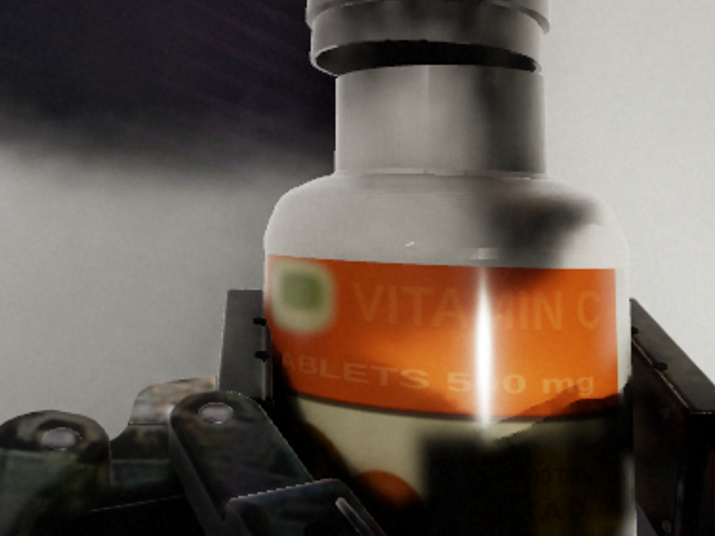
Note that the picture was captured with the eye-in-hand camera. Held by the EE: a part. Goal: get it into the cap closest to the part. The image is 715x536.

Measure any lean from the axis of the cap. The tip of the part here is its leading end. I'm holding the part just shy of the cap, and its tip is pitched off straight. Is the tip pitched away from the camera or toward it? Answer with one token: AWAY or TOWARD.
TOWARD
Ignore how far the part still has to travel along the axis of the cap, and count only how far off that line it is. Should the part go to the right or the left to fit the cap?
It should go to the left.
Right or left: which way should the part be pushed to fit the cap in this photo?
It should be pushed to the left.
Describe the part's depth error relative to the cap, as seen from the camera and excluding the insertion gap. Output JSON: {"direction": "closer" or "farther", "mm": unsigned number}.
{"direction": "closer", "mm": 2.8}
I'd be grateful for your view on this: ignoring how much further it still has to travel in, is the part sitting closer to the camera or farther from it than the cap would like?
closer
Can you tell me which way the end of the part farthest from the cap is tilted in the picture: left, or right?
Right
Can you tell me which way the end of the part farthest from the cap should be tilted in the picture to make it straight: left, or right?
Left
